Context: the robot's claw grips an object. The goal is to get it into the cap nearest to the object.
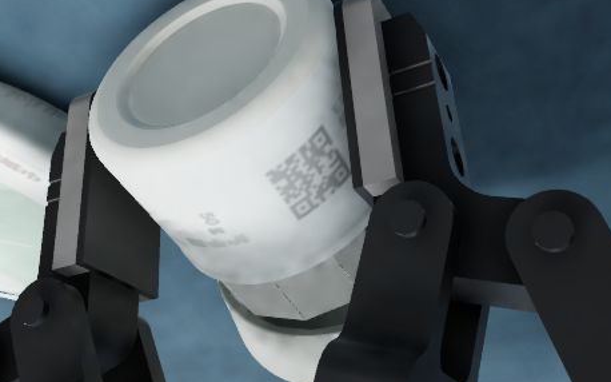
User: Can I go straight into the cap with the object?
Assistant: No. Swing the object's tail end 9.7° to the right, pivoting on its leading end. Move the object 1.0 mm to the right and 1.7 mm away from the viewer. Then guide it straight in.
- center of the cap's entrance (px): (327, 238)
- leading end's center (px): (316, 224)
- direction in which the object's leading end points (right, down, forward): [0.44, 0.64, 0.63]
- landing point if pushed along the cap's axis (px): (325, 245)
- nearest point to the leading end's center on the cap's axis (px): (319, 217)
